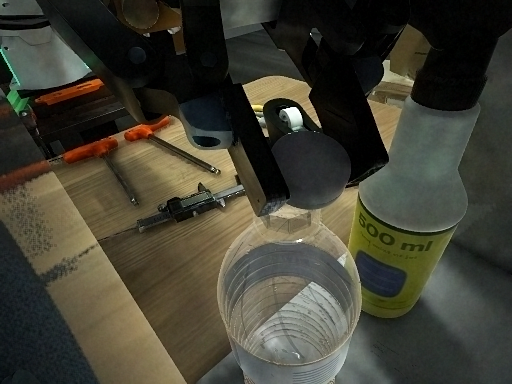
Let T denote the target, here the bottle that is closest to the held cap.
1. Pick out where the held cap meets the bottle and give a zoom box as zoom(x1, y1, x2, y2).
zoom(180, 100, 370, 290)
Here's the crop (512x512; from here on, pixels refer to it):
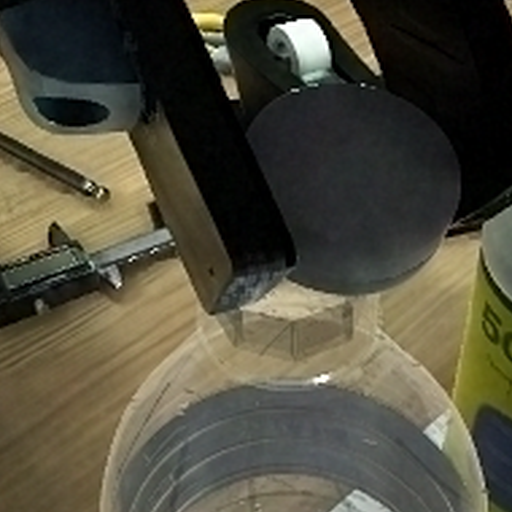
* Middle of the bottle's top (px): (287, 271)
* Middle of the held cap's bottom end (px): (337, 205)
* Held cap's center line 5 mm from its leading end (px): (345, 181)
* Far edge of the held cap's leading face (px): (341, 126)
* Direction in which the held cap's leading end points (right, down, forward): [-0.04, 0.53, 0.85]
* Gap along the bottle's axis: 9.2 mm
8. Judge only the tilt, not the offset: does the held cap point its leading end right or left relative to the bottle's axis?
Left
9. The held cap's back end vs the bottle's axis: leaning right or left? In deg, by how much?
9 degrees right
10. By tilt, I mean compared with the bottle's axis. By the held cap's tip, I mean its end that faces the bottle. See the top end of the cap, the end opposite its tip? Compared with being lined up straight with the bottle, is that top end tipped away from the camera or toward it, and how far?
Toward the camera, 18 degrees.
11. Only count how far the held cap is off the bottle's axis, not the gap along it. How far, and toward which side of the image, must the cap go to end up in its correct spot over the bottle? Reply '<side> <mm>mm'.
left 6.2mm
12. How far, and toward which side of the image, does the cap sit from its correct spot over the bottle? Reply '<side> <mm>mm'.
right 6.2mm
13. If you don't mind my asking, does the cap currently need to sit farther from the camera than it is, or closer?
closer
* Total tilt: 19 degrees
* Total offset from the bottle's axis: 6.6 mm
